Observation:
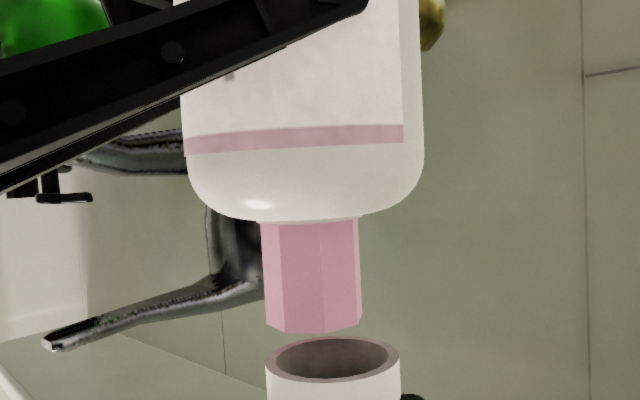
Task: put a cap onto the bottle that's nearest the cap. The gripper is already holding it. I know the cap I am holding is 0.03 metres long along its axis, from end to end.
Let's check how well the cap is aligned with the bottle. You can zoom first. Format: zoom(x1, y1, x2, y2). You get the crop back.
zoom(180, 140, 440, 400)
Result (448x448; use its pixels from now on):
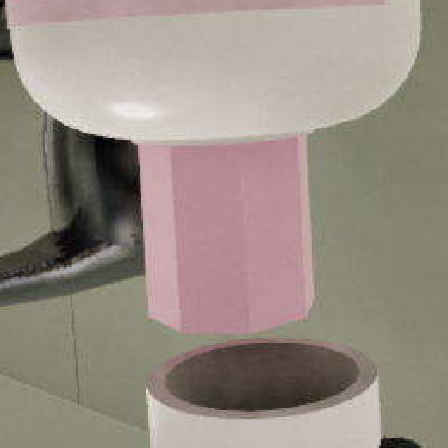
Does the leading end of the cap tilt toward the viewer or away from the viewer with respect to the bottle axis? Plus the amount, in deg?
away, 1 degree
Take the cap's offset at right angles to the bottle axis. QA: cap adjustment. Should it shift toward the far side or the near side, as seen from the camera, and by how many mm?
Far side, 7.7 mm
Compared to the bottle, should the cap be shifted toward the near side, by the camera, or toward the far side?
Toward the far side, 7.7 mm.
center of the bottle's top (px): x=233, y=308
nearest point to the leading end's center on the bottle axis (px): x=235, y=349
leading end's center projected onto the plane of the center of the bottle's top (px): x=259, y=328
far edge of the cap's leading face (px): x=258, y=337
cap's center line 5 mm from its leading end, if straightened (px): x=264, y=420
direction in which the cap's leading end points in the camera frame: [-0.06, -1.00, -0.05]
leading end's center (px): x=261, y=373
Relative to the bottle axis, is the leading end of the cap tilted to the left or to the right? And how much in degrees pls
0 degrees
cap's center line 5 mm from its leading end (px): x=264, y=420
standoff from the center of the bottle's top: 4.7 mm
